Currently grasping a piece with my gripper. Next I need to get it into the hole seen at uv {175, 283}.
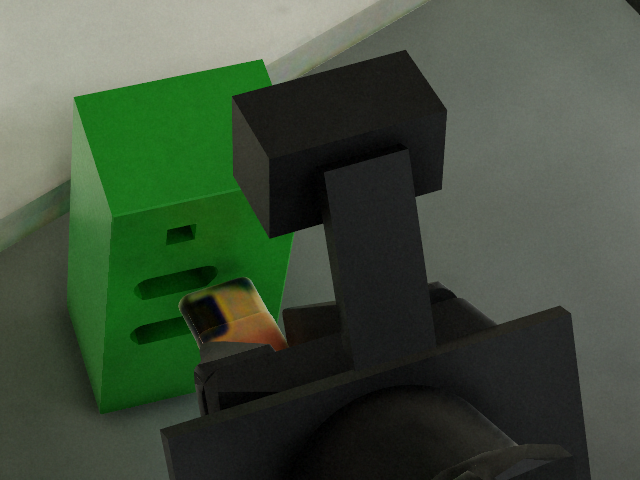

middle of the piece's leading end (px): [214, 294]
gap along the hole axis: 7.2 mm
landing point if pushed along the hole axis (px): [206, 272]
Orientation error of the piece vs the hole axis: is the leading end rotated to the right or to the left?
left
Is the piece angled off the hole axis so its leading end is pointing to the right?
no
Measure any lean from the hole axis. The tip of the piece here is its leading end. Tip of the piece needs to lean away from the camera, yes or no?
No
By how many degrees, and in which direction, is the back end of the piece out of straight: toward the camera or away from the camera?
9°, toward the camera
